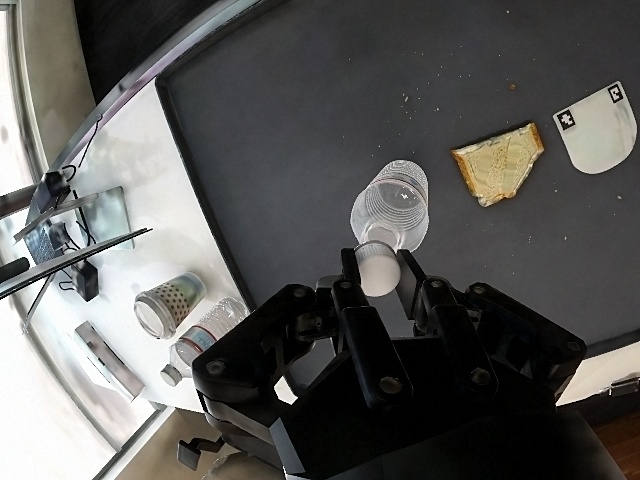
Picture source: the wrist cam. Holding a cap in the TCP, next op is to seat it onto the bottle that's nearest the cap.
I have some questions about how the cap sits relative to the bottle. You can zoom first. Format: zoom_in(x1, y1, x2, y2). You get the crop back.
zoom_in(340, 200, 440, 300)
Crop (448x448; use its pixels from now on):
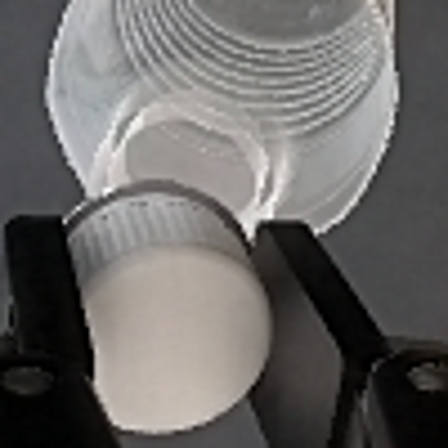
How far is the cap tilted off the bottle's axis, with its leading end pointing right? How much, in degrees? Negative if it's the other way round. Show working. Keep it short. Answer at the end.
Leading end at [146, 279]
10 mm back along its center line: [159, 317]
If it were straight, that would be at [131, 315]
The difference has a component of 26.4 px right
At about 8.43 px/mm, that's 26.4 / 8.43 = 3.1 mm
Its tail end leans asin(3.1 / 10) = 18° that way, so its leading end points left
Final answer: -18
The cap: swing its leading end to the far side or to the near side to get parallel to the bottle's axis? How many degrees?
5 degrees to the near side
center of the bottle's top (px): [182, 192]
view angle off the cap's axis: 28 degrees
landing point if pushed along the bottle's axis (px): [180, 193]
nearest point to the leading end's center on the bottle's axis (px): [147, 278]
